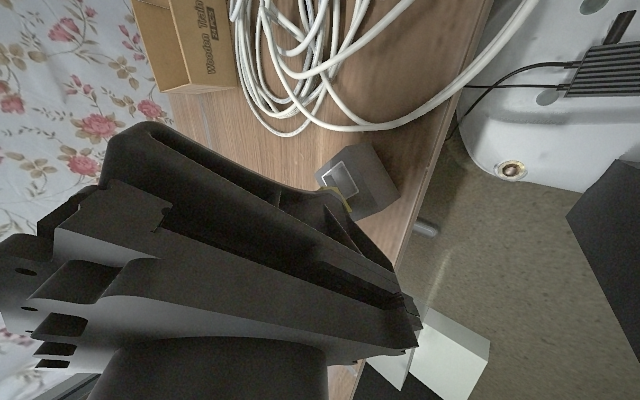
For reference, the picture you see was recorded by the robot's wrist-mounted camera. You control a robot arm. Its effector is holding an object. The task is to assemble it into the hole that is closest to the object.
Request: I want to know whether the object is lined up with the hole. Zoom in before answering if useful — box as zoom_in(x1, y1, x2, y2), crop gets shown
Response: zoom_in(280, 140, 400, 260)
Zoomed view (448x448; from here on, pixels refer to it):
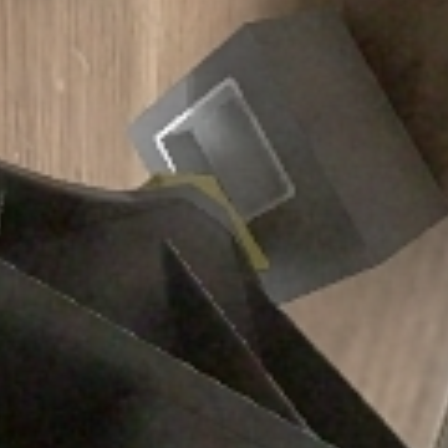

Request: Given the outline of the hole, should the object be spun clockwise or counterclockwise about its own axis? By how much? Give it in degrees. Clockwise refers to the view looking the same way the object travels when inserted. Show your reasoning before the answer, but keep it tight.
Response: Across its leading end, its midline runs from (174, 205) to (230, 296)
Matched to the hole, that would run from (181, 201) to (223, 300)
So it's rolled about 9° counterclockwise
Answer: clockwise, 9°

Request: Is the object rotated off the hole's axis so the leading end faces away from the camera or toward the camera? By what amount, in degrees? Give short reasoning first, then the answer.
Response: If it were straight, the object would be seen about 45° from end-on
It's seen about 28° from end-on
Its rear end leans 45 - 28 = 17° toward the camera, so its leading end points away from the camera
Answer: away, 17°

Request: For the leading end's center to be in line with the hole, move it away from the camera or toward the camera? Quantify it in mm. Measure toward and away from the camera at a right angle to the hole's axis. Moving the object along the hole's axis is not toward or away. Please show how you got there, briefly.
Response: Leading end at (201, 249), hole at (220, 163)
Gap along the axis ≈ 7.6 mm
Pushed straight in, it lands at (221, 239)
Its miss has a component of 30.4 px away from the camera
Scale that way ≈ 3.2 px/mm
Offset = 30.4 / 3.2 = 9.5 mm
Answer: toward, 9.5 mm

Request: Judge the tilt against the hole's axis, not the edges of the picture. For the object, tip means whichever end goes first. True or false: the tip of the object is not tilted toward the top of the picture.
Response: True

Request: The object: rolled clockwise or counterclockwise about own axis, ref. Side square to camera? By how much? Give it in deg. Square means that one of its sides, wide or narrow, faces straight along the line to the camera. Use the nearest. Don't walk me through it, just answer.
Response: counterclockwise, 27°
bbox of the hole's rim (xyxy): [159, 82, 290, 236]
